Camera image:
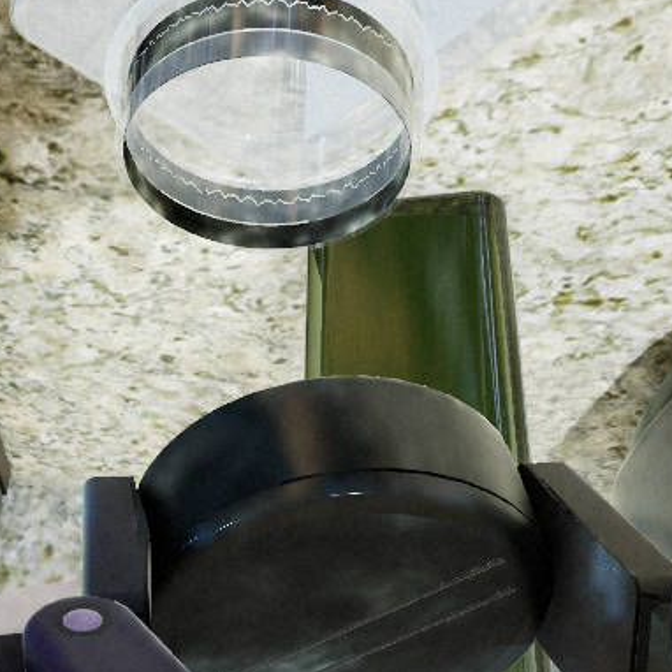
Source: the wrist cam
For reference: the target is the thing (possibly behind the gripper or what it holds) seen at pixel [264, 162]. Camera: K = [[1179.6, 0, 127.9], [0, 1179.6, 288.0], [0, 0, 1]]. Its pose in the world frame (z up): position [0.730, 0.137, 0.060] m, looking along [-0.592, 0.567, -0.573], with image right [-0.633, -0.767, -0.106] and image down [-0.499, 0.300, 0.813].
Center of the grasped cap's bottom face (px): (321, 510)
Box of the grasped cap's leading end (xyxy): [130, 372, 515, 622]
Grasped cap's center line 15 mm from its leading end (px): (339, 599)
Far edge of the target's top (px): (264, 254)
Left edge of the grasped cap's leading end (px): (130, 524)
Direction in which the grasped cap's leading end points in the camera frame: [-0.04, -0.64, 0.76]
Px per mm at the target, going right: 6.3
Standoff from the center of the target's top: 53.6 mm
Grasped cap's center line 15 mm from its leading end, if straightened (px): (320, 612)
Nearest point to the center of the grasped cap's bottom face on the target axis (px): (249, 461)
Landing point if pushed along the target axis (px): (325, 218)
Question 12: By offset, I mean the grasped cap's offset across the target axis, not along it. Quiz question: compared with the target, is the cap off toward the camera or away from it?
Away from it
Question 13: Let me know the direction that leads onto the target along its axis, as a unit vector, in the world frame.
[0.00, 0.00, -1.00]
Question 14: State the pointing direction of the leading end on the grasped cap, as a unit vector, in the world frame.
[-0.11, 0.27, -0.96]
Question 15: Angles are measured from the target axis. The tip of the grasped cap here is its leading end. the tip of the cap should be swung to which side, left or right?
right
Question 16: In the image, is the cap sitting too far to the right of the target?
Yes
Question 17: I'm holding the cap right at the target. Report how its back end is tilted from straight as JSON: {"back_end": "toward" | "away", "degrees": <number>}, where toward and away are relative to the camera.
{"back_end": "toward", "degrees": 14.0}
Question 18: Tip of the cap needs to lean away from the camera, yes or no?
No
